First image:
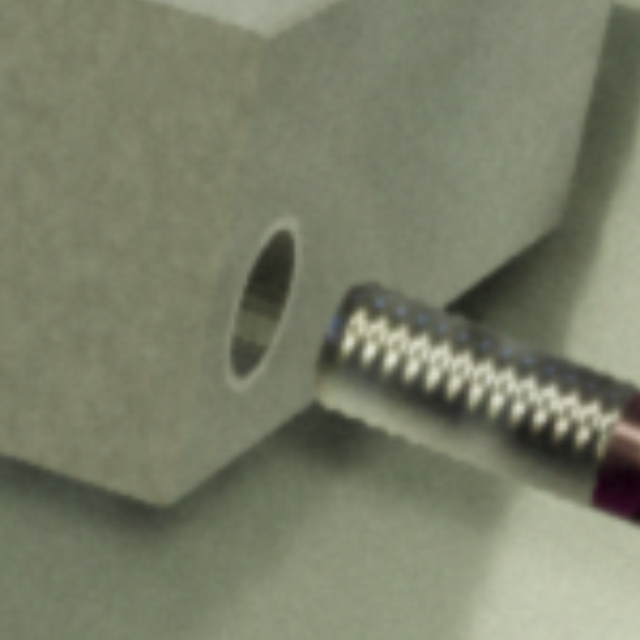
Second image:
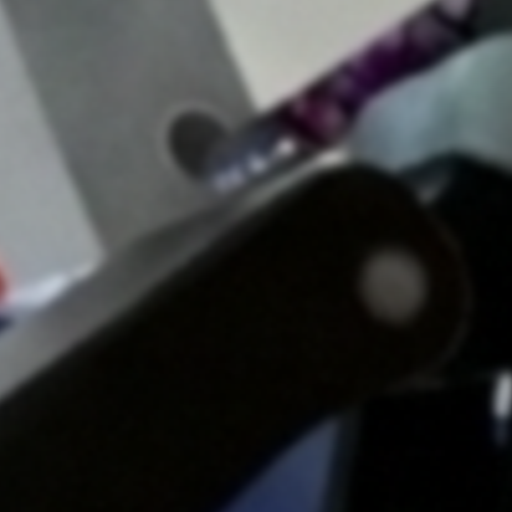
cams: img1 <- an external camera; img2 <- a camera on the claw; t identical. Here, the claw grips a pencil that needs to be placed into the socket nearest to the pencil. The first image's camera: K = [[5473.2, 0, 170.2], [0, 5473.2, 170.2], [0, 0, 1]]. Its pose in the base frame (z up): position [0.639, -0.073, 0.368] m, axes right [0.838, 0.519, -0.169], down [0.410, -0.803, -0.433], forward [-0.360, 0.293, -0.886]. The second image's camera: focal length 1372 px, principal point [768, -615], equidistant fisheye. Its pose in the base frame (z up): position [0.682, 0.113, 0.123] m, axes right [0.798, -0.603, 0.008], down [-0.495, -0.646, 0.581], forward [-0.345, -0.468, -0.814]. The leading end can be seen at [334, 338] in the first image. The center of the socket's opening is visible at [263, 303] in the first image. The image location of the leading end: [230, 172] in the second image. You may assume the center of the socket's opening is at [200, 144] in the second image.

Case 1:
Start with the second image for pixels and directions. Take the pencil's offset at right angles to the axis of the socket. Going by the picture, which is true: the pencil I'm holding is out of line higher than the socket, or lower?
lower

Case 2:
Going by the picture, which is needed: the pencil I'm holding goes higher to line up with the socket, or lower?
higher

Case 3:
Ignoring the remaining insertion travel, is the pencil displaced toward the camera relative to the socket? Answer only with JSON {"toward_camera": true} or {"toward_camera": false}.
{"toward_camera": true}

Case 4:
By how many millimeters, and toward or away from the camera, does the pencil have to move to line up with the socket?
1.4 mm away from the camera.

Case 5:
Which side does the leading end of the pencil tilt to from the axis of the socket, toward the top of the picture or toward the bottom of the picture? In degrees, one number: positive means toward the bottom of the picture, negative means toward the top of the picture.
5

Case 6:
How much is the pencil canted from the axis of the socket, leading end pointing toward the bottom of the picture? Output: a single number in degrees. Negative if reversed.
5

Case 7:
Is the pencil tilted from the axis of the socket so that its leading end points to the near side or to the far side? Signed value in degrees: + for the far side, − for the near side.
-6

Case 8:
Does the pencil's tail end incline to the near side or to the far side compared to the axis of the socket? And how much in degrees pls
Far side, 6°
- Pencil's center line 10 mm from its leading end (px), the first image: [484, 397]
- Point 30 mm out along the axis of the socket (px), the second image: [306, 93]
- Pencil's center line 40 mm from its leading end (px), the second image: [403, 62]
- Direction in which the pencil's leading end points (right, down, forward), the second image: [-0.70, 0.65, 0.29]
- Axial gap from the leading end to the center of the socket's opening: 6.6 mm
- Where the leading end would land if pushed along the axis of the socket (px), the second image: [209, 181]
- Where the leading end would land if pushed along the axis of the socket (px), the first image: [237, 307]

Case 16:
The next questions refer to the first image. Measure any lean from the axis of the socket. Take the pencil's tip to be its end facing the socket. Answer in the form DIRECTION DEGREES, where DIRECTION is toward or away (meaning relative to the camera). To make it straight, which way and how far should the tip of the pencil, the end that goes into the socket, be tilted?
away 7
